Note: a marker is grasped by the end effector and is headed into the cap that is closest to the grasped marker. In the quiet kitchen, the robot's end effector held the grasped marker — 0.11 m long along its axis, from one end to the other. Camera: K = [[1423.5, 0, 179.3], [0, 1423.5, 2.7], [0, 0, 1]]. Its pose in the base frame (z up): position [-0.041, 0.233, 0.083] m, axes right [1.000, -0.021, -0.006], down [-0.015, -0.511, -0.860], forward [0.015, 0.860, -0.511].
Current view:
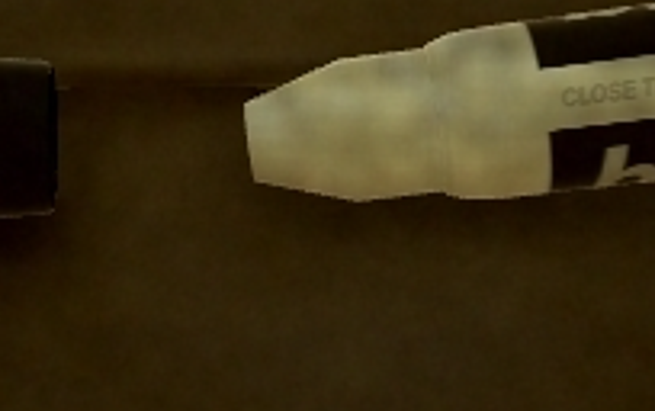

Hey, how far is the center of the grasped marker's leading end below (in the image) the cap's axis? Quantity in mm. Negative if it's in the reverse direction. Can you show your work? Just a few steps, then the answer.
Leading end at (250, 142), cap at (50, 137)
Gap along the axis ≈ 20.2 mm
Pushed straight in, it lands at (51, 145)
Its miss has a component of 8.2 px toward the bottom of the picture
Scale that way ≈ 9.93 px/mm
Offset = 8.2 / 9.93 = 0.8 mm
Final answer: 0.8

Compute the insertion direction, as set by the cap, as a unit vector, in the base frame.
[-1.00, 0.00, 0.00]

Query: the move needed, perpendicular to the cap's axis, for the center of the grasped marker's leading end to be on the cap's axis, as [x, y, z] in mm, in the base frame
[0.0, -1.0, 1.8]

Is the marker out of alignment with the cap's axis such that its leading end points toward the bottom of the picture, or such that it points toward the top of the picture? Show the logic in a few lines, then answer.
Leading end at (250, 142)
30 mm back along its center line: (547, 105)
If it were straight, that would be at (543, 137)
The difference has a component of 32.2 px toward the top of the picture
At about 9.93 px/mm, that's 32.2 / 9.93 = 3.2 mm
Its back end leans asin(3.2 / 30) = 6° that way, so its leading end points toward the bottom of the picture
Final answer: Down

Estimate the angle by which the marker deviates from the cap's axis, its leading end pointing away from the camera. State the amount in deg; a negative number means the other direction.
7

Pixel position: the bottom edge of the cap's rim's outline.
(50, 211)

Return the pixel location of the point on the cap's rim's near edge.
(44, 137)

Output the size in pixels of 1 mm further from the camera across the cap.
0.8

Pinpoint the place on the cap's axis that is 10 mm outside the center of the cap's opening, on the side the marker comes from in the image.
(149, 135)

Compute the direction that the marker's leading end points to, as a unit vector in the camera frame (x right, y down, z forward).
[-0.99, 0.13, 0.10]

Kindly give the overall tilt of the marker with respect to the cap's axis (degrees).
10°
